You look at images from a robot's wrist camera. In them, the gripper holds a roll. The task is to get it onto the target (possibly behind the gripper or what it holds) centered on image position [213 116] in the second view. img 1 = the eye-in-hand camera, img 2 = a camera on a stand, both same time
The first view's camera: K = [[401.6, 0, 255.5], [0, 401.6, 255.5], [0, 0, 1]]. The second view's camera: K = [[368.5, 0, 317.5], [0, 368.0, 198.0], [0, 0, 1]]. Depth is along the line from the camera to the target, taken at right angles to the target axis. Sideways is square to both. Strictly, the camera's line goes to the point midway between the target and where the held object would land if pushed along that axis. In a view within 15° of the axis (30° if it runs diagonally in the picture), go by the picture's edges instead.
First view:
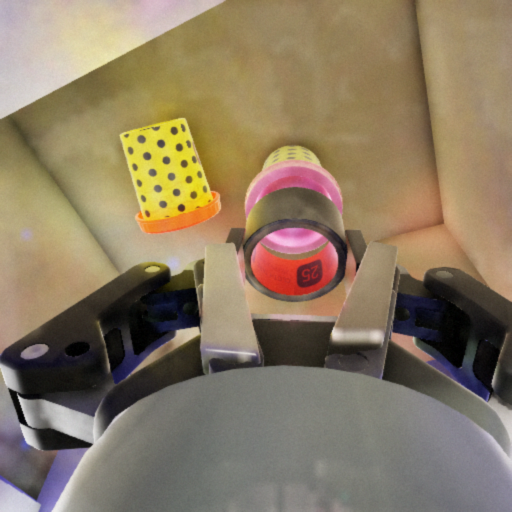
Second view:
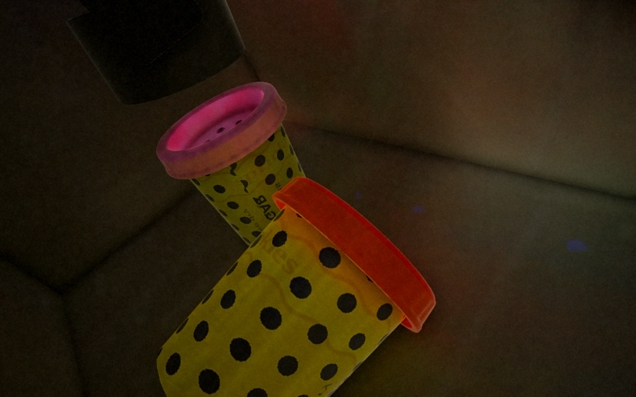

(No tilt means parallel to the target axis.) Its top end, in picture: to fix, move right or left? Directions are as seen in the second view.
left

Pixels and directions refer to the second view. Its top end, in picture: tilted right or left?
right

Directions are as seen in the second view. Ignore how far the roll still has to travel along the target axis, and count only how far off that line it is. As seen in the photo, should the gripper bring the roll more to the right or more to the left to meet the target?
It should bring it more to the right.
